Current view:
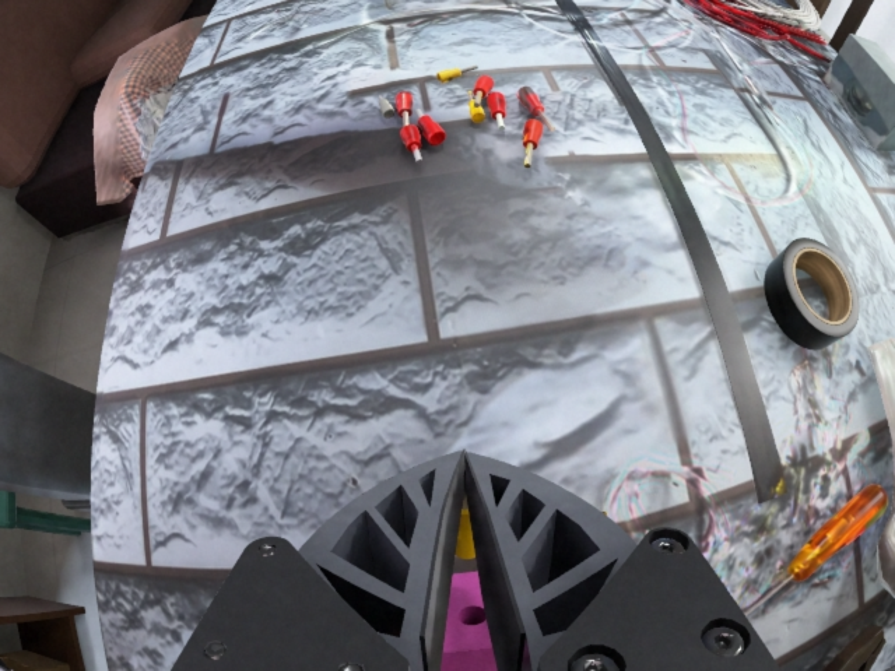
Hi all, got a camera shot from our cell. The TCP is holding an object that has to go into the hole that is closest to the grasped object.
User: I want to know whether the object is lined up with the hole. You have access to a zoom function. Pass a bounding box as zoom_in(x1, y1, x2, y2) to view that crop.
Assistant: zoom_in(360, 430, 570, 640)
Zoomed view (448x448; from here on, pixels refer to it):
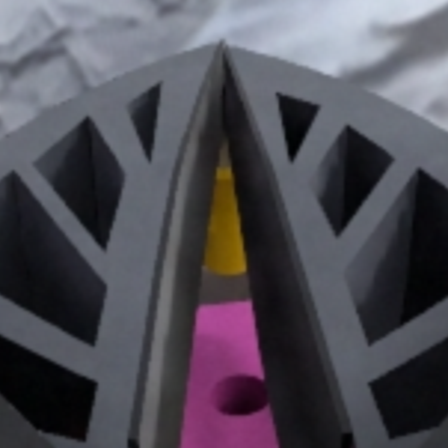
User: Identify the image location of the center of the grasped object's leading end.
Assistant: (229, 257)
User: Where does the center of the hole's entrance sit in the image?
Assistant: (240, 394)
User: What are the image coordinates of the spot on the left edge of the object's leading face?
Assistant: (200, 259)
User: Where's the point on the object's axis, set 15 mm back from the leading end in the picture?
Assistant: (224, 169)
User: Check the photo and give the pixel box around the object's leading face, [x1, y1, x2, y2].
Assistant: [200, 239, 259, 276]
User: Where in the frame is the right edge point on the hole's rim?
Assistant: (271, 392)
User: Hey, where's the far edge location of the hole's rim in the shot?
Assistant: (238, 374)
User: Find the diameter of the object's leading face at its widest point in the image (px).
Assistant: 59
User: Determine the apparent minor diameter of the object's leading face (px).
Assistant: 36
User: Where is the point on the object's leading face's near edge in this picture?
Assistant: (231, 276)
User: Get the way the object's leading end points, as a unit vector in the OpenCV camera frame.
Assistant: [0.07, 0.98, 0.21]
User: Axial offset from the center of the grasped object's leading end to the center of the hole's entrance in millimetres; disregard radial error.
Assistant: 22.4 mm
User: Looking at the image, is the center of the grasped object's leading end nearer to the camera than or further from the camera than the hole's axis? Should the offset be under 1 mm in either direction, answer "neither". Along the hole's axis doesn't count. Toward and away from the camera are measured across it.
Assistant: Further
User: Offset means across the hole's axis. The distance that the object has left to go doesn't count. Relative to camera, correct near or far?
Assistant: Near
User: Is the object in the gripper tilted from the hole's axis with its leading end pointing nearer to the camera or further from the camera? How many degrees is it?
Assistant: 4° further
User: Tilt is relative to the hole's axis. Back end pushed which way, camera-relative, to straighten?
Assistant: Away from the camera.
